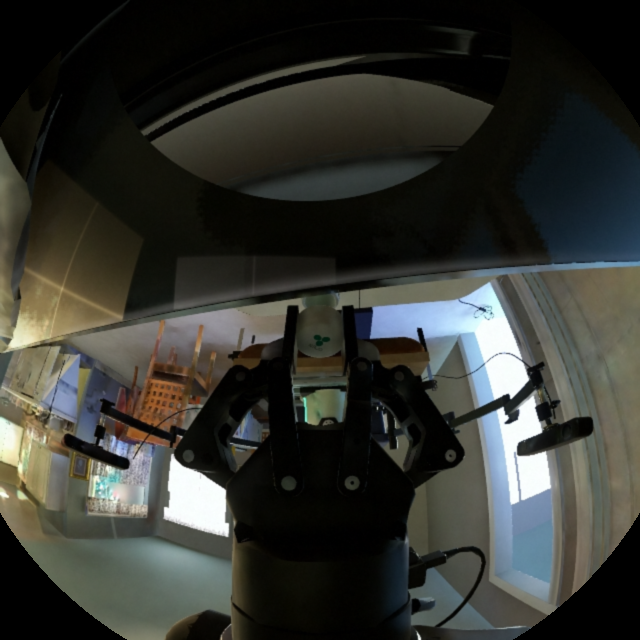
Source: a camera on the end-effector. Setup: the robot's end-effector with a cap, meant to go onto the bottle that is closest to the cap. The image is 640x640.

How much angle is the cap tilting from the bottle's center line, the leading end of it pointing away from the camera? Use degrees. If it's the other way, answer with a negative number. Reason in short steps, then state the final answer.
If it were straight, the cap would be seen about 56° from end-on
It's seen about 43° from end-on
Its tail end leans 56 - 43 = 13° toward the camera, so its leading end points away from the camera
Answer: 13
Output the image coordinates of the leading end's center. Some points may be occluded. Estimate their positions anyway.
(319, 322)
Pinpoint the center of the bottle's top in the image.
(320, 302)
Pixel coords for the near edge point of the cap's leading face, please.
(319, 303)
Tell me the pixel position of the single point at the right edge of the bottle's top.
(338, 302)
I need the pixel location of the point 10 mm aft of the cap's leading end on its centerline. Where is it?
(319, 333)
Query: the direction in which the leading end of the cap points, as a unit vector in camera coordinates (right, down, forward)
[-0.01, -0.67, 0.74]
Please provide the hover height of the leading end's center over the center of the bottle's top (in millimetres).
16.4
